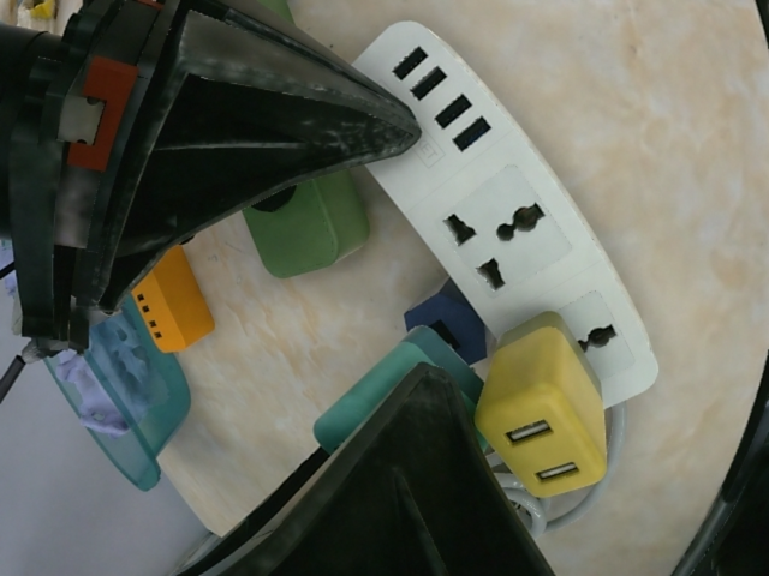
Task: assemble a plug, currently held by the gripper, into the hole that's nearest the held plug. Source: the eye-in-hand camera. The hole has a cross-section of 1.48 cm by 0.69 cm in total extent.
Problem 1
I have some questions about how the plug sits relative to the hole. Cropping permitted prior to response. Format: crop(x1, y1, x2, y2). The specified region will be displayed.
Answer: crop(420, 260, 550, 390)
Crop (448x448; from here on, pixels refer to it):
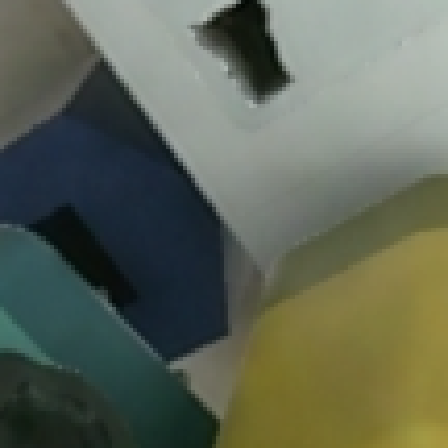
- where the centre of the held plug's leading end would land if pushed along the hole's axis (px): (163, 276)
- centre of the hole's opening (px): (83, 263)
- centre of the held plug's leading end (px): (134, 339)
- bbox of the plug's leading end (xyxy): [75, 280, 195, 396]
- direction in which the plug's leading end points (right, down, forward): [0.49, -0.33, 0.81]
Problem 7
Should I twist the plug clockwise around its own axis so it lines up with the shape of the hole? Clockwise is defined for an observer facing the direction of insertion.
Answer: yes
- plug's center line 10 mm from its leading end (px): (103, 386)
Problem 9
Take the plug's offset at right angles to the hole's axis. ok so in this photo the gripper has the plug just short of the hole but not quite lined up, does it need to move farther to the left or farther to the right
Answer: farther to the left
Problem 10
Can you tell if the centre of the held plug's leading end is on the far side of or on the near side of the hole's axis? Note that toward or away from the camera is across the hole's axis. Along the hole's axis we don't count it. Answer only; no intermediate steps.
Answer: near side
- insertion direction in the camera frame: [0.41, -0.38, 0.83]
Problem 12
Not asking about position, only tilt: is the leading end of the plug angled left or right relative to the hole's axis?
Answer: right
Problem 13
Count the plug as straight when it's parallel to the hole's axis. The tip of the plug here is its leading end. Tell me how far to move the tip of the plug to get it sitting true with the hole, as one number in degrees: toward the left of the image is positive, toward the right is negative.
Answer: 5°
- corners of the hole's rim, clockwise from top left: (25, 227), (68, 202), (141, 298), (96, 320)
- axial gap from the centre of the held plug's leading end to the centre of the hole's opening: 13.8 mm
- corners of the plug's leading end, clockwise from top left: (75, 306), (105, 280), (195, 372), (163, 396)
